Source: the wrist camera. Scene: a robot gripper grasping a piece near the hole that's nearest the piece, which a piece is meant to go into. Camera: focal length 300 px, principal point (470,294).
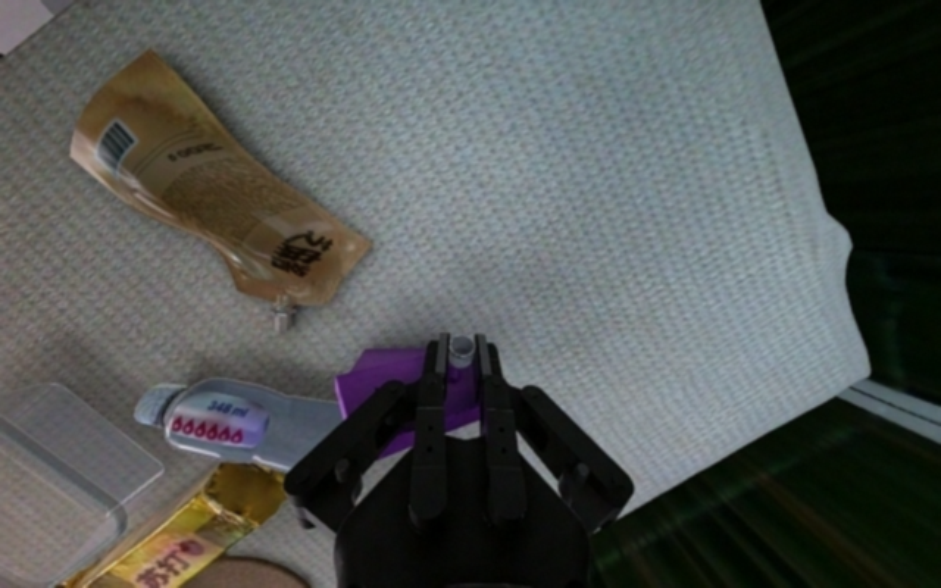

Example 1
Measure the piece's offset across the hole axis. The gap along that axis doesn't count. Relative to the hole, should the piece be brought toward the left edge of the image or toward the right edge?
It should be brought toward the left edge.
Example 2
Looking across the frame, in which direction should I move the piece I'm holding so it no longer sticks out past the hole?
To the left.
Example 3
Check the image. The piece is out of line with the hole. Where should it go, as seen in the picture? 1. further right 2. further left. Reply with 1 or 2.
2
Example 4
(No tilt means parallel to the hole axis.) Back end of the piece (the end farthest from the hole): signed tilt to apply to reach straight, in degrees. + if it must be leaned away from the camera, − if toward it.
23°
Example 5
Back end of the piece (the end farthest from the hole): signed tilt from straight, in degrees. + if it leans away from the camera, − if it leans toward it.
-23°
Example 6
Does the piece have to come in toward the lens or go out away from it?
out
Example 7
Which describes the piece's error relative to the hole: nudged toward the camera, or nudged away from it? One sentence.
It's nudged toward the camera.
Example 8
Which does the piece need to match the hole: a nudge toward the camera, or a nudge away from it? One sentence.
It needs a nudge away from the camera.
